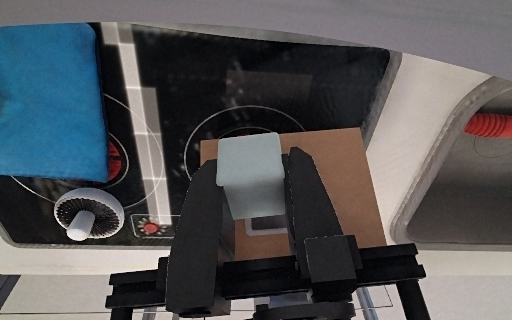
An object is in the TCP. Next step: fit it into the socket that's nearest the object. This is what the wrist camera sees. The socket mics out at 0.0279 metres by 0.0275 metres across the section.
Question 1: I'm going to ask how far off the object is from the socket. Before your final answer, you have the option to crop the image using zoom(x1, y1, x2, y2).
zoom(180, 140, 330, 290)
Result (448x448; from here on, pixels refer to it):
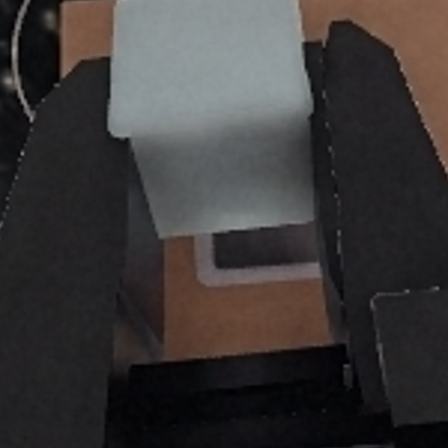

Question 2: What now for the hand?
Swing the object's rear end 4.7° to the right and 21.0° toward the bottom of the picture, pivoting on its leading end. Shift the object 9.1 mm to the right and 4.3 mm toward the top of the picture. Then slide it straight in.

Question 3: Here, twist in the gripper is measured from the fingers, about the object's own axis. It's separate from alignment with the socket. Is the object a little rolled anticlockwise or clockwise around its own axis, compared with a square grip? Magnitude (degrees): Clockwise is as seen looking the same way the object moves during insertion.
clockwise, 0.4°

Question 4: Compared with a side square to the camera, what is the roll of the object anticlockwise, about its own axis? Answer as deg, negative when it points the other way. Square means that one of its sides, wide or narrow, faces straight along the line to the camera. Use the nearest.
-5.9
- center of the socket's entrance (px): x=287, y=183
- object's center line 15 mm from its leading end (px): x=214, y=94
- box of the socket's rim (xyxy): [201, 101, 379, 271]
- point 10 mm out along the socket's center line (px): x=288, y=167
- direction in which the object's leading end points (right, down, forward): [0.12, 0.69, 0.72]

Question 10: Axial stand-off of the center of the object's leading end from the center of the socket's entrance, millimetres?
Unclear from nearly end-on: about 19 to 35 mm. A side view would help.
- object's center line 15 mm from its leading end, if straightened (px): x=223, y=131
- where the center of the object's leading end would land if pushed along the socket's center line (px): x=234, y=208
